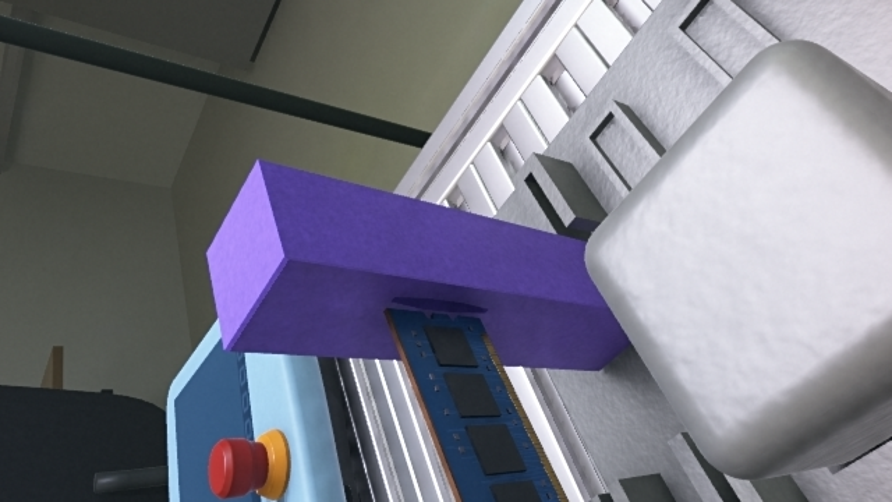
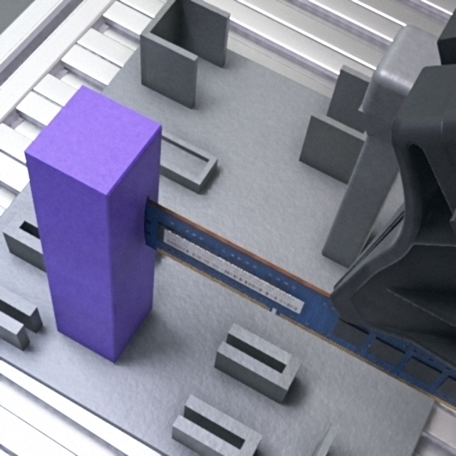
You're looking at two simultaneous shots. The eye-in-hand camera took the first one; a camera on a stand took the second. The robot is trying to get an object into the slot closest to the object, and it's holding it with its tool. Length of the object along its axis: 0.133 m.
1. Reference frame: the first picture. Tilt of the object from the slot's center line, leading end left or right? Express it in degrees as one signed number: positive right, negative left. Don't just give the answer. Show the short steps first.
Leading end at [434, 314]
30 mm back along its center line: [480, 420]
If it were straight, that would be at [479, 420]
The difference has a component of 1.2 px right
At about 4.49 px/mm, that's 1.2 / 4.49 = 0.3 mm
Its back end leans asin(0.3 / 30) = 1° that way, so its leading end points left
Answer: -1
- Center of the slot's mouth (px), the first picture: [442, 305]
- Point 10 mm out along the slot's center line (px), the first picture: [456, 338]
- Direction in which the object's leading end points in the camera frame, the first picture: [-0.35, -0.73, 0.59]
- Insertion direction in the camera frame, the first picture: [-0.35, -0.73, 0.59]
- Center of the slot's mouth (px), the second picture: [146, 219]
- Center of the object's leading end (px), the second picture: [147, 222]
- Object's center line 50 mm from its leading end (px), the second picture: [268, 287]
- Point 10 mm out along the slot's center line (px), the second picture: [170, 231]
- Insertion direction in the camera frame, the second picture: [-0.87, -0.46, 0.17]
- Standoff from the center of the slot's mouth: 1.4 mm
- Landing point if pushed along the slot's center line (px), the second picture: [143, 221]
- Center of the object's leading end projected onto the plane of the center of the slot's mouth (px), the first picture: [432, 310]
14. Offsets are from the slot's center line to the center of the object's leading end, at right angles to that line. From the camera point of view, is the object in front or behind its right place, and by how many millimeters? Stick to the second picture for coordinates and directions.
In front, 2.6 mm
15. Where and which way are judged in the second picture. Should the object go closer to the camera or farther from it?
Farther
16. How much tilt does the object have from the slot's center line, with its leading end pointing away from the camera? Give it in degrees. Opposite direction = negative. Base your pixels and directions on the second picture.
-1
